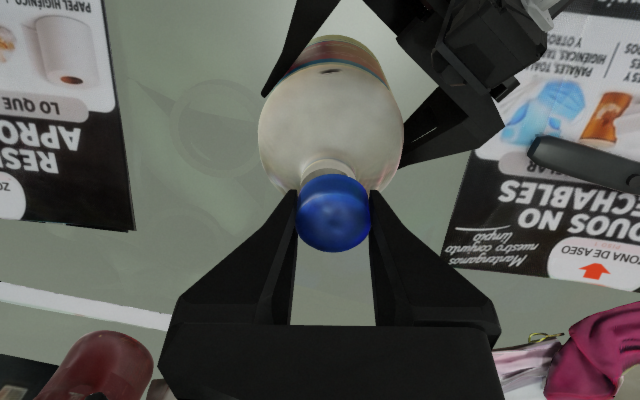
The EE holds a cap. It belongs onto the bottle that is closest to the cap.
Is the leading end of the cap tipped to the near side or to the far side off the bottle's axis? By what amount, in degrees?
9 degrees to the near side
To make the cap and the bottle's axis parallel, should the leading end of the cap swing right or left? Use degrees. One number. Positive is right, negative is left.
0
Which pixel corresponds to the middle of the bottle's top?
(327, 194)
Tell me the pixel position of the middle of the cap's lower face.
(333, 202)
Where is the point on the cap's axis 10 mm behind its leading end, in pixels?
(333, 219)
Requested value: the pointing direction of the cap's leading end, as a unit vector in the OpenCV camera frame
[0.03, -0.62, 0.78]
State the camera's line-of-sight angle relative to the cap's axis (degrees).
39
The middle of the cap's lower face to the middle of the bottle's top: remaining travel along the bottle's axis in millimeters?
7.1 mm
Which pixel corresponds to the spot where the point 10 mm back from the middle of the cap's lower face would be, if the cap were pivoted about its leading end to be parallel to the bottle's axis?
(332, 215)
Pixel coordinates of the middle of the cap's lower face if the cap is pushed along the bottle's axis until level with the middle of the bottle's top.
(333, 194)
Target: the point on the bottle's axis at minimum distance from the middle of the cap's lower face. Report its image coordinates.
(327, 203)
